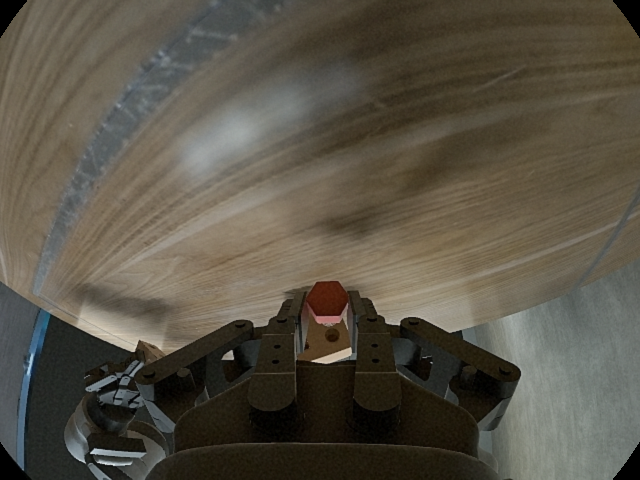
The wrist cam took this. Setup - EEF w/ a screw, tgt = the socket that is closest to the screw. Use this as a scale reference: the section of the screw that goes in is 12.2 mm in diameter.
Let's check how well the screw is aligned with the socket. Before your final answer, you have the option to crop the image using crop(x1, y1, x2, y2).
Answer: crop(280, 280, 380, 380)
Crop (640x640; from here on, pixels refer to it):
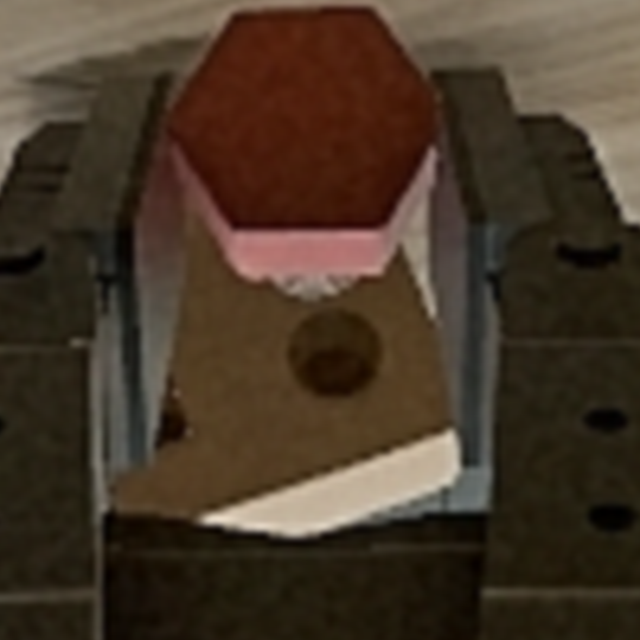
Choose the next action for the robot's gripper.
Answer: Shift the screw 2.6 mm right and 3.9 mm to the far side. Then push it straight in.
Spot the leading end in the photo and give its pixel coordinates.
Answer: (313, 244)
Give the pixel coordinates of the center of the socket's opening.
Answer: (335, 353)
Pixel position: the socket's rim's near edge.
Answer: (335, 399)
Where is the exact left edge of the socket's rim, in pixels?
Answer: (286, 353)
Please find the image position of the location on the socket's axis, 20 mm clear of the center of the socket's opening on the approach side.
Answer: (335, 311)
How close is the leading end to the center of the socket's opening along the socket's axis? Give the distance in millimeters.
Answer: Unclear at this size: roughly 52 to 77 mm. A closer look would settle it.
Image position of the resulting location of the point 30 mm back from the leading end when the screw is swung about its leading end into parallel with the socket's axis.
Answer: (311, 134)
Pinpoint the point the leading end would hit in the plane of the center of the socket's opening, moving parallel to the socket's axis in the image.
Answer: (316, 380)
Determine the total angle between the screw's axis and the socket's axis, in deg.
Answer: 1°
